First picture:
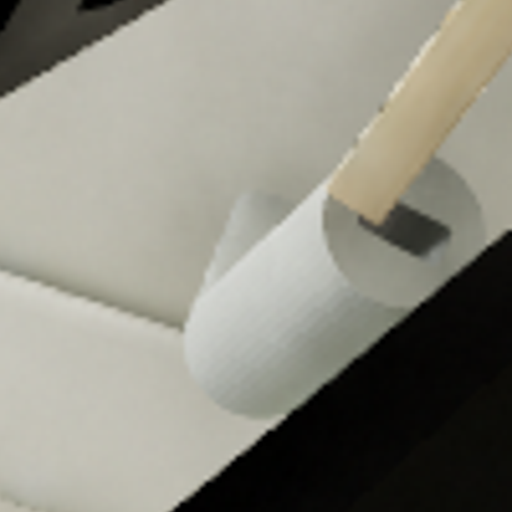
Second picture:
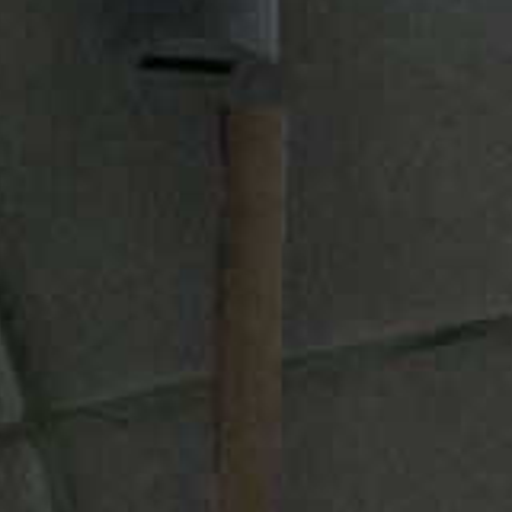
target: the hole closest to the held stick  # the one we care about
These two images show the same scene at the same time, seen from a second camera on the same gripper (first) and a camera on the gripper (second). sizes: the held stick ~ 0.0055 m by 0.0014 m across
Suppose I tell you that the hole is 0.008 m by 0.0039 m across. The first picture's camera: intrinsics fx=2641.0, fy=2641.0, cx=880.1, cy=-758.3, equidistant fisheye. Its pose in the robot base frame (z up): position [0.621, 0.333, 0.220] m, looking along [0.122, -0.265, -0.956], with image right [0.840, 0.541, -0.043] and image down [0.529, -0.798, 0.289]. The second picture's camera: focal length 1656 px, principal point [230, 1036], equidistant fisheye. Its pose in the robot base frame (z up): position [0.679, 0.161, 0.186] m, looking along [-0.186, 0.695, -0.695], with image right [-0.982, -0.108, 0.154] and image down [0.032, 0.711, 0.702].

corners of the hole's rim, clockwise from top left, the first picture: [373, 186], [454, 230], [436, 268], [355, 223]
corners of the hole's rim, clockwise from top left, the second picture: [143, 55], [238, 61], [229, 74], [136, 68]

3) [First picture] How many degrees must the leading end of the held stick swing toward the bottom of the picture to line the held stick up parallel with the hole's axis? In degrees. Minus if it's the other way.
-12
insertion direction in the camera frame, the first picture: [-0.45, 0.56, 0.69]
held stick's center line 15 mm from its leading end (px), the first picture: [417, 118]
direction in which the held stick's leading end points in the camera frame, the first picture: [-0.47, 0.70, 0.53]
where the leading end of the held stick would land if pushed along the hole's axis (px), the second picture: [254, 63]
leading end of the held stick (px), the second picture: [253, 105]
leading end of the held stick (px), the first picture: [354, 202]
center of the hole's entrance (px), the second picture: [187, 64]
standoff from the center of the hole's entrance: 4 mm
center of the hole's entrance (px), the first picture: [404, 227]

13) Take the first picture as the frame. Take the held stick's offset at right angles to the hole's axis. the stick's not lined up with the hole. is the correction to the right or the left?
to the right

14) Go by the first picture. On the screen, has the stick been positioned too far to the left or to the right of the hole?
It has been positioned too far to the left.

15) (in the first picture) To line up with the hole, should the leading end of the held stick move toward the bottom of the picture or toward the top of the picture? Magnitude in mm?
0 mm
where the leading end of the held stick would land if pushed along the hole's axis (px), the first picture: [341, 213]

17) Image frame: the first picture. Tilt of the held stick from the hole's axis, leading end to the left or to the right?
left

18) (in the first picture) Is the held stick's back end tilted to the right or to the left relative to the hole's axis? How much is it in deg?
2° right
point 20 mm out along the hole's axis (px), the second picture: [181, 288]
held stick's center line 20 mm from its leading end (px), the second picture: [248, 334]
